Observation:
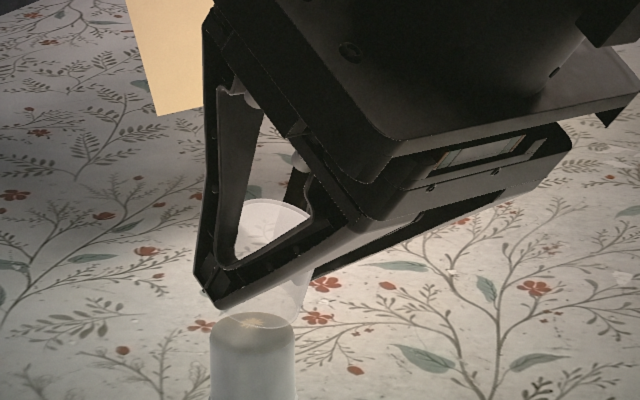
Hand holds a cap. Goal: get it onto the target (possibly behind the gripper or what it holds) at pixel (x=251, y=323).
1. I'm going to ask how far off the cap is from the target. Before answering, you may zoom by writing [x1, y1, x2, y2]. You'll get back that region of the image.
[140, 170, 360, 390]
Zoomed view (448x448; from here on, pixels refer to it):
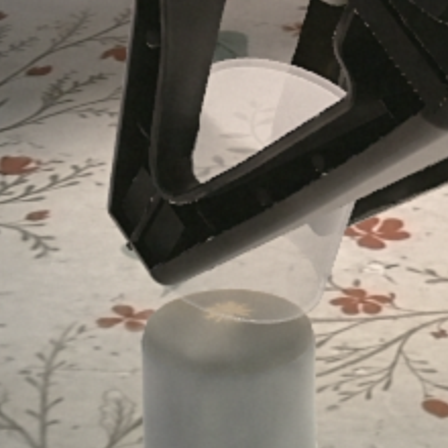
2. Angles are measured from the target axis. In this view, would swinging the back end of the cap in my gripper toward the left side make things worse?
No
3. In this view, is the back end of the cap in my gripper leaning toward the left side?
No
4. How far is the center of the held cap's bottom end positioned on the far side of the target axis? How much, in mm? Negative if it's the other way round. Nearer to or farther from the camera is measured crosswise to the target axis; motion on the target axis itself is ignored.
3
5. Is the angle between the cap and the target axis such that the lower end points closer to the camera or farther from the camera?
Farther
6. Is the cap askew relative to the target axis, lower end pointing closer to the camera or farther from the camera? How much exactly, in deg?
Farther, 9°
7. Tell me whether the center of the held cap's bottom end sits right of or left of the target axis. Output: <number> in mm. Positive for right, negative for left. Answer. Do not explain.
1
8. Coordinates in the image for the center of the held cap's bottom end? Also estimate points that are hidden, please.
(231, 263)
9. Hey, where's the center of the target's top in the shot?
(227, 312)
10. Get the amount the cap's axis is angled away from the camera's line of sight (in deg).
57°
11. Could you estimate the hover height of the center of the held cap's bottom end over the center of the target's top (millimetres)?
6 mm
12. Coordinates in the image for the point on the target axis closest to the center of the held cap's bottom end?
(227, 272)
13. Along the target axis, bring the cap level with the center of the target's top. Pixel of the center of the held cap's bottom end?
(231, 303)
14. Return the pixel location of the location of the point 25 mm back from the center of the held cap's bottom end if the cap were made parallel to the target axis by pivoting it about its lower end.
(228, 90)
